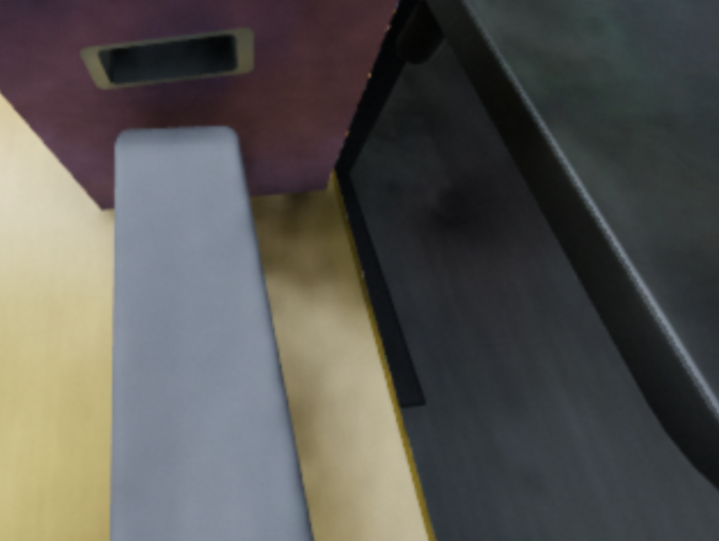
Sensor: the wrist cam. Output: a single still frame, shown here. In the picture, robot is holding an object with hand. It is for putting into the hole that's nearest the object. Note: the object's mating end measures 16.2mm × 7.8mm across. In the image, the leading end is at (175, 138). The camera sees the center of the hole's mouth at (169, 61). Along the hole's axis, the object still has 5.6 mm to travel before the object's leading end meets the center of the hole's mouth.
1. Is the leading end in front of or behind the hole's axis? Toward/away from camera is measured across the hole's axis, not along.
behind

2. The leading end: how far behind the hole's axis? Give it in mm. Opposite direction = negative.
11

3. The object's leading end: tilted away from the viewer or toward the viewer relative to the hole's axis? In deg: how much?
away, 10°

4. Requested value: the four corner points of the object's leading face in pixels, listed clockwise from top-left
(115, 128), (230, 115), (231, 147), (124, 158)

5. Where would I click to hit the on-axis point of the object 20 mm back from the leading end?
(187, 298)

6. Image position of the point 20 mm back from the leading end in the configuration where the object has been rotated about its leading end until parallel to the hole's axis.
(187, 305)

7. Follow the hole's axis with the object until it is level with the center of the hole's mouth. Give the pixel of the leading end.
(172, 101)

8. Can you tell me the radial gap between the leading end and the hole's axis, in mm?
11 mm
